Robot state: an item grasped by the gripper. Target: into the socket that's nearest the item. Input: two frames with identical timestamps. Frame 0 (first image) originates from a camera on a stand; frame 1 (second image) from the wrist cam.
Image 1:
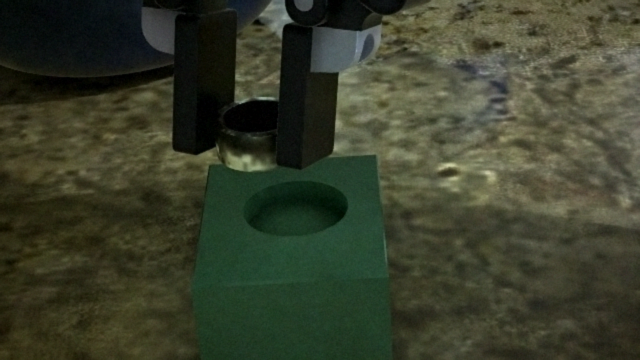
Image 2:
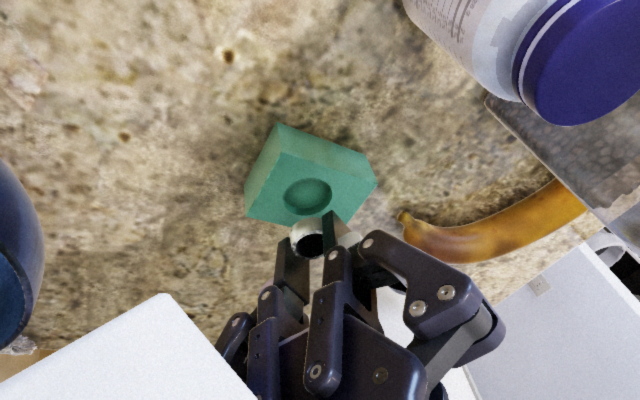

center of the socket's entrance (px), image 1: (295, 207)
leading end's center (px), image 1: (260, 151)
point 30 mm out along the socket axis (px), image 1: (286, 113)
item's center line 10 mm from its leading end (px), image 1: (257, 118)
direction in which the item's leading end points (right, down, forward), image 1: [0.06, 0.87, 0.49]
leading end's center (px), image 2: (310, 231)
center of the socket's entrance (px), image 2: (307, 197)
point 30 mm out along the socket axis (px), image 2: (316, 234)
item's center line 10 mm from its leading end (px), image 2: (313, 244)
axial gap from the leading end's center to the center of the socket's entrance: 20.0 mm
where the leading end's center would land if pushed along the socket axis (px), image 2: (305, 207)
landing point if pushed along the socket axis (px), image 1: (267, 213)
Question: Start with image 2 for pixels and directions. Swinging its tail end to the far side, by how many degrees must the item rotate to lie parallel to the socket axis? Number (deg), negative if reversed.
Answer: 1
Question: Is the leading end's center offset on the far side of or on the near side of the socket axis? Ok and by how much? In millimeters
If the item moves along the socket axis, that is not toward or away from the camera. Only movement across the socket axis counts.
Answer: far side, 7.7 mm
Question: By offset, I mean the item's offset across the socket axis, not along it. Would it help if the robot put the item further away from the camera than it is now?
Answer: No
